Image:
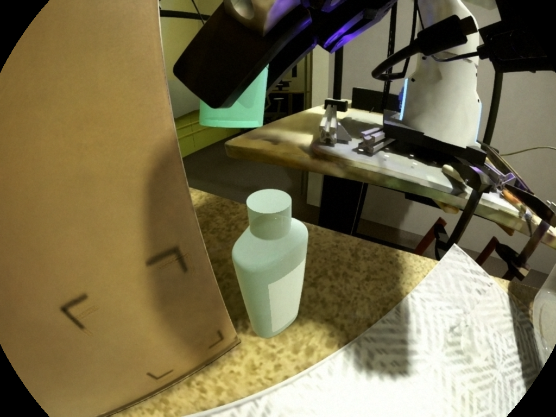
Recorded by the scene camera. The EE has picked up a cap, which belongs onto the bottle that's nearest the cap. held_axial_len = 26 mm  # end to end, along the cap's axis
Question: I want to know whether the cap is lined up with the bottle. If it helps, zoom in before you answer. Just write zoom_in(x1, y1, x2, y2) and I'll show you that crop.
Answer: zoom_in(160, 80, 320, 240)
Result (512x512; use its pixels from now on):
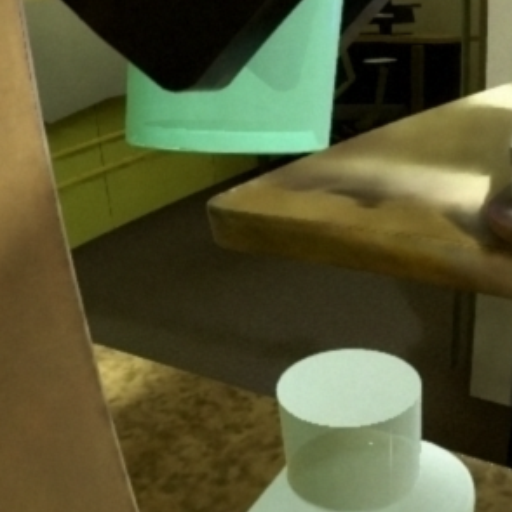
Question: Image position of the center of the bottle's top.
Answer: x=349, y=384
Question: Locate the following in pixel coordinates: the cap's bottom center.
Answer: x=226, y=143
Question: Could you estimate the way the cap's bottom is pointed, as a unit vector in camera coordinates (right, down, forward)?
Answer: [-0.10, 0.88, 0.46]
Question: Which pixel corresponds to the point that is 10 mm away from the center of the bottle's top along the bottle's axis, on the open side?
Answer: x=345, y=310
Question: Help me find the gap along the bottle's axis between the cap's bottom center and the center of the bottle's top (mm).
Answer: 29.0 mm
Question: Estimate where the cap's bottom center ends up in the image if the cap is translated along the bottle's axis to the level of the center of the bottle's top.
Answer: x=251, y=367
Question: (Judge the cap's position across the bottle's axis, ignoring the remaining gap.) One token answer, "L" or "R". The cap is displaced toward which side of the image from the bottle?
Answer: L
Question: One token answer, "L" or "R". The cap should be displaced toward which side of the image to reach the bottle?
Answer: R
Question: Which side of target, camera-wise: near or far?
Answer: Far.
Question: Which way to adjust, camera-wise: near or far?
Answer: Near.
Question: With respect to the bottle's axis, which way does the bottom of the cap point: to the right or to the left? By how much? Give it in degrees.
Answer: Left, 8°
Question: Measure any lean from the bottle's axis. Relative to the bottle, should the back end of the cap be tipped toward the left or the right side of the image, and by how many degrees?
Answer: Toward the left side, 8 degrees
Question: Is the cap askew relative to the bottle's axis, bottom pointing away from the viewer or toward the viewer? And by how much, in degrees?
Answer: Toward, 6°
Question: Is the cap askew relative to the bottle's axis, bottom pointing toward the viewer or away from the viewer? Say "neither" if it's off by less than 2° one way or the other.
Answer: Toward
